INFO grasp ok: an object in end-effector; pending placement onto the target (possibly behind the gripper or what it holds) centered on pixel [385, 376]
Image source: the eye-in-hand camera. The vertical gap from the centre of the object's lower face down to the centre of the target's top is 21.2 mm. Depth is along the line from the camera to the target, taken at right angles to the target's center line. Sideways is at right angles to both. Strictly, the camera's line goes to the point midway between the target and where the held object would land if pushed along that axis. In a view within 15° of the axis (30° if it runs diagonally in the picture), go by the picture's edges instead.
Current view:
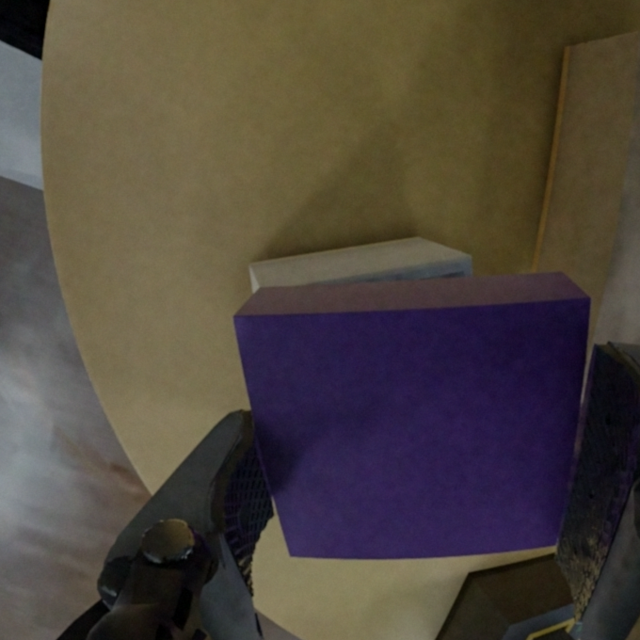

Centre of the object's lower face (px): (417, 413)
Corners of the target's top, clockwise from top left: (263, 294), (474, 257), (476, 432), (299, 484)
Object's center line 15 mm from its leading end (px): (418, 451)
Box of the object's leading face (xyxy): [258, 270, 563, 511]
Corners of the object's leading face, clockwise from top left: (258, 286), (563, 270), (541, 501), (301, 511)
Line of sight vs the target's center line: 33 deg
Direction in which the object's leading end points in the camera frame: [0.03, -0.24, 0.97]
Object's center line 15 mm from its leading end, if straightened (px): (447, 445)
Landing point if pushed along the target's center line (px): (384, 377)

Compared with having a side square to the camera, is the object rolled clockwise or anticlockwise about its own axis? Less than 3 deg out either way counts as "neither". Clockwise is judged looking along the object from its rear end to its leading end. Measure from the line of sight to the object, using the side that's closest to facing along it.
neither

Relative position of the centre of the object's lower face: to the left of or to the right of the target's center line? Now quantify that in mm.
Left, 0.5 mm

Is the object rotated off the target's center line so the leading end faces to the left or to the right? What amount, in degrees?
Right, 21 deg

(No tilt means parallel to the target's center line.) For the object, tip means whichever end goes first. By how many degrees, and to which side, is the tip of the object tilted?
21° to the right
